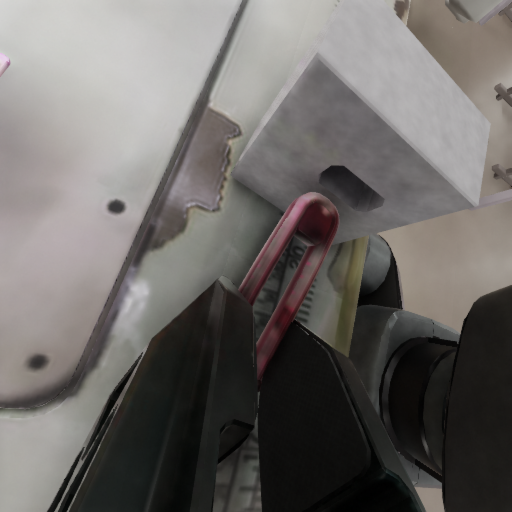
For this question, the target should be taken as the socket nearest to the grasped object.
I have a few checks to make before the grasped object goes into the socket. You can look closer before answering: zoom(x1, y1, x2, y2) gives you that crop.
zoom(180, 100, 460, 380)
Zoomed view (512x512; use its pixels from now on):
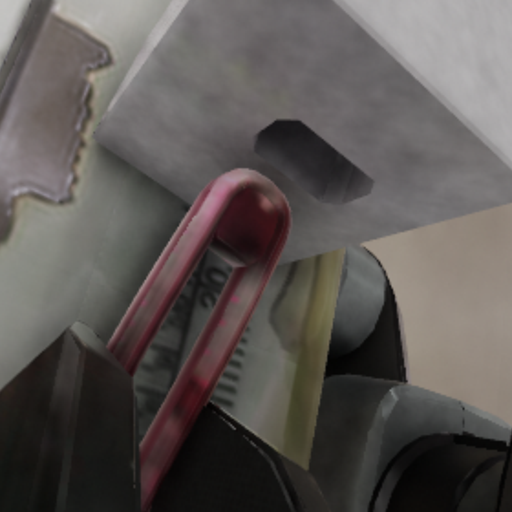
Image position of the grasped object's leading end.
(263, 183)
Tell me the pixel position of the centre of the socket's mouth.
(311, 165)
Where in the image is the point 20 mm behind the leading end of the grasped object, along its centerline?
(215, 270)
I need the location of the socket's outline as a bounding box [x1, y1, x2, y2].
[252, 119, 372, 204]
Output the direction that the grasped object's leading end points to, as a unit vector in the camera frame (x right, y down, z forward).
[0.50, -0.84, 0.21]
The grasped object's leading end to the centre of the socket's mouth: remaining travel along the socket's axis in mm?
4 mm
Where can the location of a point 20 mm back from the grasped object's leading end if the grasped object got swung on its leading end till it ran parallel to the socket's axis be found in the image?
(228, 272)
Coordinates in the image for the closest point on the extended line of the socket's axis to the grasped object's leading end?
(305, 182)
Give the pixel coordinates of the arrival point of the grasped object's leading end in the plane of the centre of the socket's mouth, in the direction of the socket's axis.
(270, 167)
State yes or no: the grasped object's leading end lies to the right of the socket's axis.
No
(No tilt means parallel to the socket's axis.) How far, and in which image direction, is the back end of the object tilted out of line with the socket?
7° to the left
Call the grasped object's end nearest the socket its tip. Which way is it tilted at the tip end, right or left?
right
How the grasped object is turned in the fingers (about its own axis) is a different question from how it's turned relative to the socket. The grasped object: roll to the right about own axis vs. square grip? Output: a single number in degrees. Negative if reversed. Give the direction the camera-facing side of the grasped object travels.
1
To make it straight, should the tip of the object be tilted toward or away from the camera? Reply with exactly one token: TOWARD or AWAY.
AWAY
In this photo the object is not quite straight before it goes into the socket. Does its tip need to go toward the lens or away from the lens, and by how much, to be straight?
Away from the lens, 4°
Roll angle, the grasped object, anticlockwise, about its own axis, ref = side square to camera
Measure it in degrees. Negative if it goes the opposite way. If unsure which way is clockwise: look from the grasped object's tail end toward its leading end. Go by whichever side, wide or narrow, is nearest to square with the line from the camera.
-24
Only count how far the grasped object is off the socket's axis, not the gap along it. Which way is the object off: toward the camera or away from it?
Away from the camera, 4 mm.
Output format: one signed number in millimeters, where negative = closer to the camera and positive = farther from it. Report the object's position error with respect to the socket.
4
